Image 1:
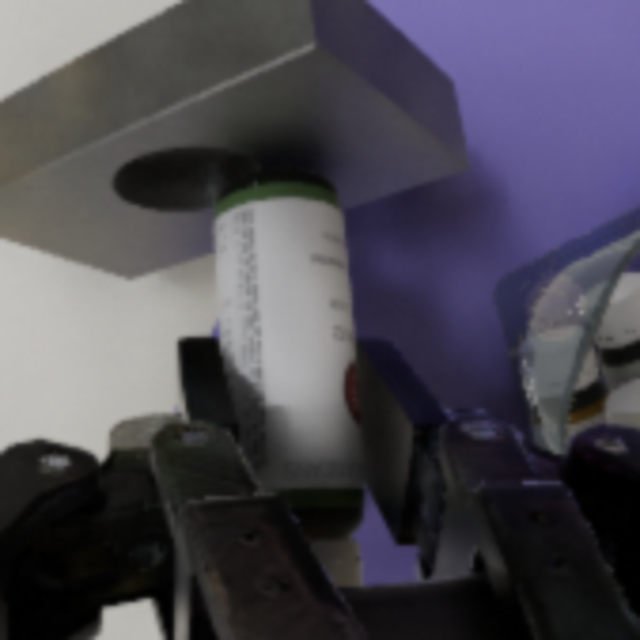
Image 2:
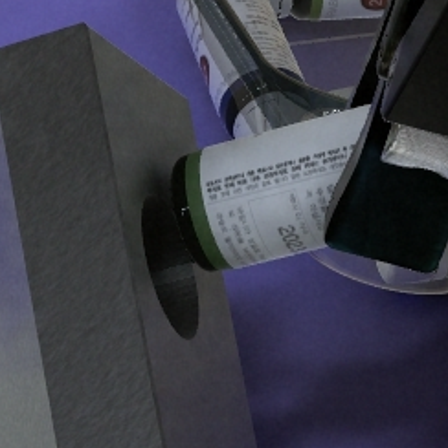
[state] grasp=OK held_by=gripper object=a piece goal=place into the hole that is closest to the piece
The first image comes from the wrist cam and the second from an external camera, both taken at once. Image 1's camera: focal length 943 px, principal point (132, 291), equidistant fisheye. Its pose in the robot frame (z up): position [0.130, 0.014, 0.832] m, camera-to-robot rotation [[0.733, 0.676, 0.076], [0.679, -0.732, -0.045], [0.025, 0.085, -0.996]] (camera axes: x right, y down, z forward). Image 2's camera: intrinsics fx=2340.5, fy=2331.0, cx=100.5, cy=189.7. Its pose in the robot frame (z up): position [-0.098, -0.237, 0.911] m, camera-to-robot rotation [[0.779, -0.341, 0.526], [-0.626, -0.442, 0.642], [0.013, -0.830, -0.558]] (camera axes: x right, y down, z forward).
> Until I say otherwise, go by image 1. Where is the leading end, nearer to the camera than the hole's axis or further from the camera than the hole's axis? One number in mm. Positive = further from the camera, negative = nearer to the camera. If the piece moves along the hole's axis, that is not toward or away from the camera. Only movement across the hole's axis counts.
2.9
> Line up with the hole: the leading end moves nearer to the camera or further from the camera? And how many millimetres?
2.9 mm nearer
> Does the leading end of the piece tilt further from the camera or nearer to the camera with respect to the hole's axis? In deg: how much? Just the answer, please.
1° nearer
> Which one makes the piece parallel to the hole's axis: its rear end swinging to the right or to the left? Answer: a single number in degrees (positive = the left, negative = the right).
-1
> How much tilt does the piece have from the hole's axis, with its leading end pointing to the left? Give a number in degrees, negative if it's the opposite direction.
-1
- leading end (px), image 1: (276, 189)
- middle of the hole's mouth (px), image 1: (187, 181)
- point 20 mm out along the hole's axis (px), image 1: (194, 282)
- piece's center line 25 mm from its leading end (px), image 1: (285, 317)
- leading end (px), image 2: (188, 216)
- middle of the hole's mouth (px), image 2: (170, 266)
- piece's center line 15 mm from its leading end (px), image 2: (262, 197)
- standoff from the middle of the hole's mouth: 1.9 mm
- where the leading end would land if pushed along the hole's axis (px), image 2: (179, 218)
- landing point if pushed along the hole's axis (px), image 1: (275, 180)
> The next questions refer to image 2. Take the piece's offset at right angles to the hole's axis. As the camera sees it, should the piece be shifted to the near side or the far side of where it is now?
the near side
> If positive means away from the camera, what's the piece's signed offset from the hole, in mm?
+14.4 mm
